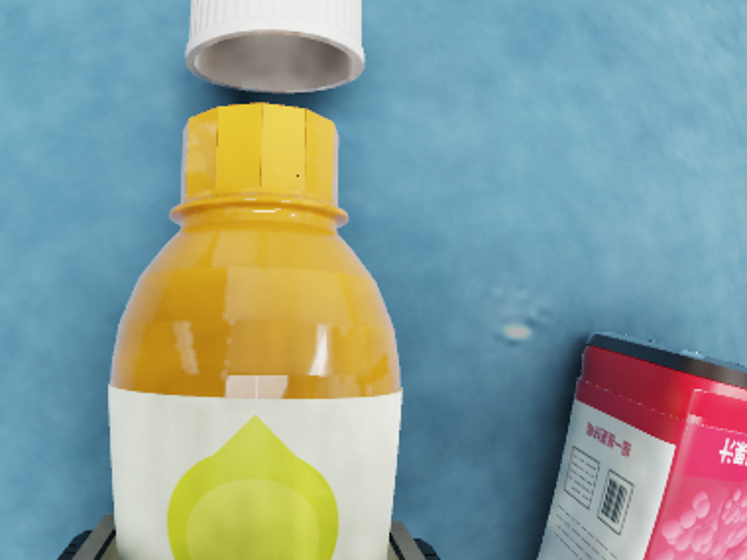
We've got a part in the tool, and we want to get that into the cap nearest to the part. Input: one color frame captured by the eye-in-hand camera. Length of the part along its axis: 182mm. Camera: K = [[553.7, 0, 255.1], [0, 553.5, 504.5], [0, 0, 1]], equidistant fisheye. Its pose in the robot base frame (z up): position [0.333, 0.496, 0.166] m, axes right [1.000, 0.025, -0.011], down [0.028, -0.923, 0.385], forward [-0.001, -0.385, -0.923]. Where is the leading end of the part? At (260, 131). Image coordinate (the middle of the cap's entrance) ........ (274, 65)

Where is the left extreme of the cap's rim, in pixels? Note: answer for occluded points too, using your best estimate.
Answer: (194, 65)
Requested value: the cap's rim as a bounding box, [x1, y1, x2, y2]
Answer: [195, 33, 354, 90]
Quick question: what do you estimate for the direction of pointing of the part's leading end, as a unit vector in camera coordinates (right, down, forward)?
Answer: [0.02, -0.95, -0.32]
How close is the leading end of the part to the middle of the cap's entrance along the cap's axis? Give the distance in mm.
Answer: 18 mm
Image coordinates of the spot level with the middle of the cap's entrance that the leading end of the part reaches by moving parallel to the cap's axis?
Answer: (262, 65)
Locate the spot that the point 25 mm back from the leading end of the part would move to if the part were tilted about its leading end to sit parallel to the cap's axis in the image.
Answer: (258, 232)
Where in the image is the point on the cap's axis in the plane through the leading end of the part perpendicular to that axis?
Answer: (272, 131)
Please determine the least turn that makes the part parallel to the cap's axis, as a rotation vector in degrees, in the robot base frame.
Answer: [4, 0, 0]
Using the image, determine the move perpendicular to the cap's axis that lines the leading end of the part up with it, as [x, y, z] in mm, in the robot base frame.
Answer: [2.7, 0.0, -0.1]
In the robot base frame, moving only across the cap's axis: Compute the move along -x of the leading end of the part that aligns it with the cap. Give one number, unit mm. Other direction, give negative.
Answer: -3
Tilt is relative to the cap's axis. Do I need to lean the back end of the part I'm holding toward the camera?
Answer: No.
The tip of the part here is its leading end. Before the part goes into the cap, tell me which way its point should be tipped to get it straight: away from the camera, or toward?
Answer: Toward
